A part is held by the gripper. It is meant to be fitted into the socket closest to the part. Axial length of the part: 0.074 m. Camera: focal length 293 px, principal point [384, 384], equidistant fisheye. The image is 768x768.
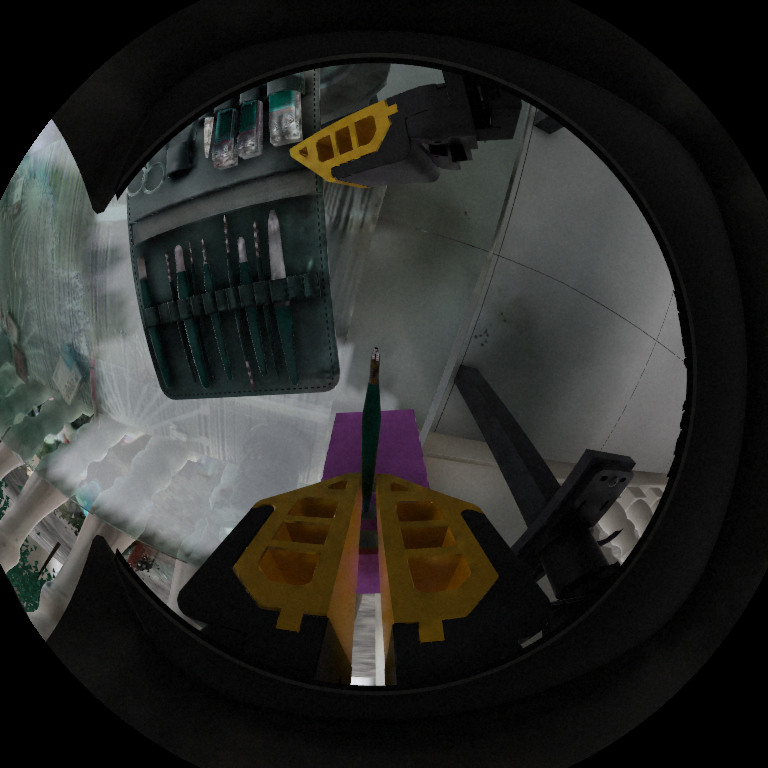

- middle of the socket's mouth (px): [367, 511]
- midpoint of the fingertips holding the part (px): [367, 484]
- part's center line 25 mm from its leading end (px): [367, 478]
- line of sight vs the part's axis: 26°
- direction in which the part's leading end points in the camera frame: [-0.08, 0.78, 0.63]
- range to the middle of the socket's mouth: 12.1 cm
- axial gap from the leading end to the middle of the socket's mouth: 2.2 mm
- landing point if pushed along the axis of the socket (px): [366, 514]
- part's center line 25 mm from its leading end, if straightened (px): [359, 464]

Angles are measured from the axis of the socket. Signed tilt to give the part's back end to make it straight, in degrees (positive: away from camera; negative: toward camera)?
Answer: +14°

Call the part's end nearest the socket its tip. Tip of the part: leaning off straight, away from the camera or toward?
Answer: Away

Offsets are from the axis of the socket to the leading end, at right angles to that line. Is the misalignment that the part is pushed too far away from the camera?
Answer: No

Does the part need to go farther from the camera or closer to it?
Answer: Farther from the camera, by 1.8 mm.

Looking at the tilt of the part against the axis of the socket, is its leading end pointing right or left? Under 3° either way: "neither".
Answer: left

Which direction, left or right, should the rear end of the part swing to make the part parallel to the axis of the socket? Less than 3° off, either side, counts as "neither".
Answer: left
